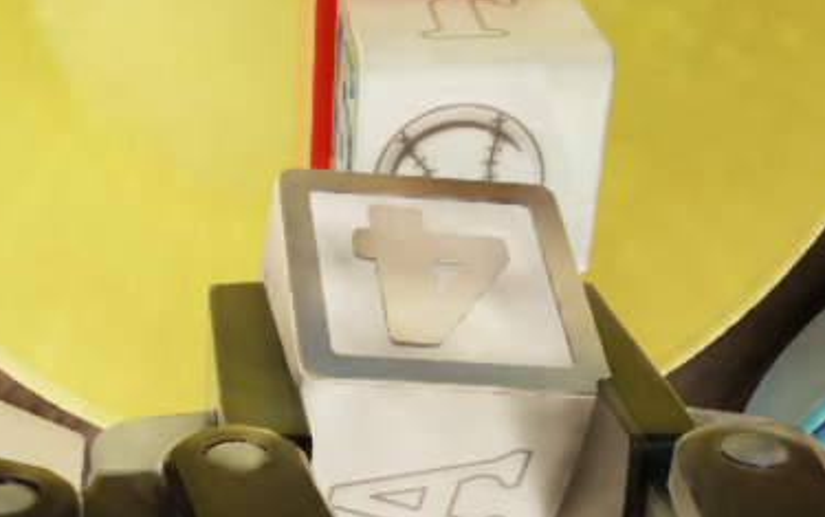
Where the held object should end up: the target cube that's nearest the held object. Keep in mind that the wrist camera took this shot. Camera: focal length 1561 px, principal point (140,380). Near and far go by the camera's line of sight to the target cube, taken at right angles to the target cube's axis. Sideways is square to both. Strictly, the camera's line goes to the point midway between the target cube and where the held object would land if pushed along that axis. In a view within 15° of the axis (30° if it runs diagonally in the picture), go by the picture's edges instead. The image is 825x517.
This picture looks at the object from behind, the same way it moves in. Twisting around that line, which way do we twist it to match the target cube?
Counterclockwise.
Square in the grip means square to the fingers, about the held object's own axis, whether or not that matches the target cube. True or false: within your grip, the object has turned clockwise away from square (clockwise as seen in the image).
True
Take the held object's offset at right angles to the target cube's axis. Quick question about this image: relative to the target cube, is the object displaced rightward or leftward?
It's displaced leftward.
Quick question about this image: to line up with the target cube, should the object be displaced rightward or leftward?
It should be displaced rightward.
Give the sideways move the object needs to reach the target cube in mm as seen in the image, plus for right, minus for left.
+13.6 mm
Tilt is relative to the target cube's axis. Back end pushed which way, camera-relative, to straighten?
Toward the camera.
